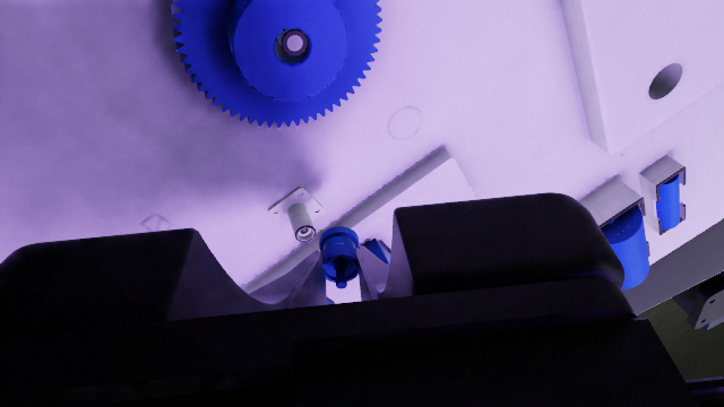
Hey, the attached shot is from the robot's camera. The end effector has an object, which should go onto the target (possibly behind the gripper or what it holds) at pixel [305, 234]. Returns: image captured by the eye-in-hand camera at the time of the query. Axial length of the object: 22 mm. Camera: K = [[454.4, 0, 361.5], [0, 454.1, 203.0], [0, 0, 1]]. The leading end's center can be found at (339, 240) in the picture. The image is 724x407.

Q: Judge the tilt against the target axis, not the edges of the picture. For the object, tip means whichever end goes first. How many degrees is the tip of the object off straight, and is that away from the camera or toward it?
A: 6.2°, away from the camera

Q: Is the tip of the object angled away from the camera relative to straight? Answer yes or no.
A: yes

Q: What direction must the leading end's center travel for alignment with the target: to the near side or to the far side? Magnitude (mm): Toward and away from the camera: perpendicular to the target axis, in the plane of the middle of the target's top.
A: 3.4 mm to the far side

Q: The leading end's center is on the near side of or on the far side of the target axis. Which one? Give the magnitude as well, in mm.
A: 3.4 mm to the near side

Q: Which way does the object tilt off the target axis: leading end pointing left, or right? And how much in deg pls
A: 14.0 degrees right

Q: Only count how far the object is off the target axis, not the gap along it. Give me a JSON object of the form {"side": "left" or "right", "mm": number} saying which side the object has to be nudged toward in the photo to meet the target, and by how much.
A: {"side": "left", "mm": 10.9}

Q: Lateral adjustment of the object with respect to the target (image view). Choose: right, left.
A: Left

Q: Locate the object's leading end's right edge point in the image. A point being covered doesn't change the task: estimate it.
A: (358, 236)

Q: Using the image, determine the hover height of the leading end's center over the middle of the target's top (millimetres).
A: 13.4

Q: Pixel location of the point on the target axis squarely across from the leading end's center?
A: (314, 257)

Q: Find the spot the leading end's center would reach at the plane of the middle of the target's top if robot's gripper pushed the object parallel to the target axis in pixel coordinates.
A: (328, 218)

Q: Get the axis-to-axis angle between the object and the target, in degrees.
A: 15.3
